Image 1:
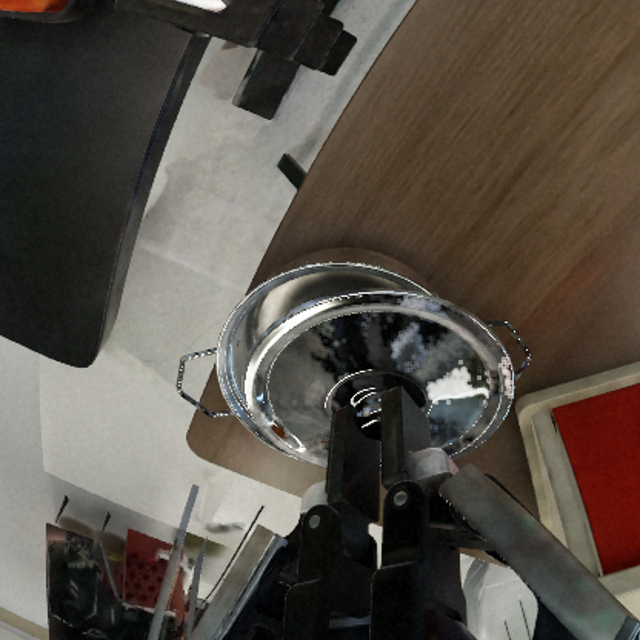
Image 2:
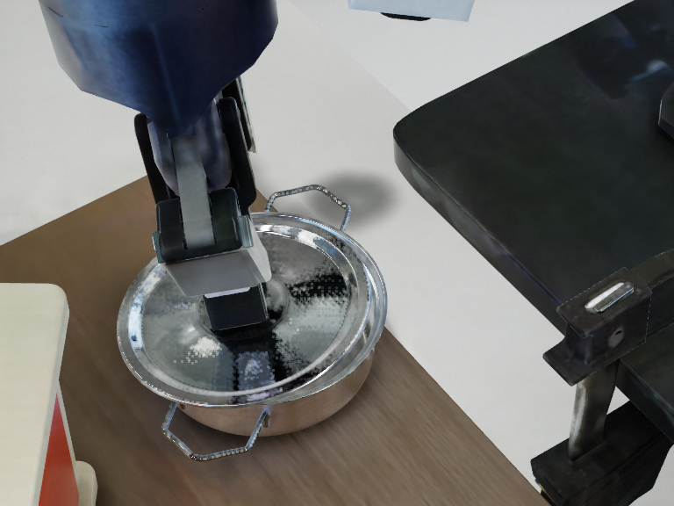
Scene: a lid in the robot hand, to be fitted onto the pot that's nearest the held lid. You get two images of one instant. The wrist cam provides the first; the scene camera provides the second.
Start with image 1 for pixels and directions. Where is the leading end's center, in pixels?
(378, 399)
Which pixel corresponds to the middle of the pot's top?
(342, 382)
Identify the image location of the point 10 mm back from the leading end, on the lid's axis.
(378, 420)
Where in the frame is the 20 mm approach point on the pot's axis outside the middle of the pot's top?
(338, 419)
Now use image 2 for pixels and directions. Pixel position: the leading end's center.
(244, 311)
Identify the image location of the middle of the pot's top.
(260, 303)
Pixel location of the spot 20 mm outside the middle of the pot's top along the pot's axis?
(257, 269)
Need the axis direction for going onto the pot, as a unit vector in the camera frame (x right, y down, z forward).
[0.03, 0.68, 0.74]
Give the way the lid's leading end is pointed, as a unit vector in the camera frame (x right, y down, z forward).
[0.16, 0.70, 0.70]
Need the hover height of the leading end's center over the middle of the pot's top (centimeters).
0.99 cm
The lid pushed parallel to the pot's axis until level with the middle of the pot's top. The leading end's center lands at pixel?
(245, 328)
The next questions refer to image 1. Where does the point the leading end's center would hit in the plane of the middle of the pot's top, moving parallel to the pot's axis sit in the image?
(378, 381)
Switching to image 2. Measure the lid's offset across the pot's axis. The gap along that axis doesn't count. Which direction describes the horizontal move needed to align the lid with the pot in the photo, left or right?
Right
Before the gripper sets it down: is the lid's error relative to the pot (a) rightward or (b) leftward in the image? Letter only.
b
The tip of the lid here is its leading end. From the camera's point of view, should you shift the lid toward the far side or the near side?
The far side
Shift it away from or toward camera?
Away
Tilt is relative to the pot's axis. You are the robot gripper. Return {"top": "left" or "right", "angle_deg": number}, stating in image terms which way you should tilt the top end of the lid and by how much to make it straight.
{"top": "right", "angle_deg": 7}
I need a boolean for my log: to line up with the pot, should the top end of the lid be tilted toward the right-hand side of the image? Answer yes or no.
yes
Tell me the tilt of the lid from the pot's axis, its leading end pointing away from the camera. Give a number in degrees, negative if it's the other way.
-3
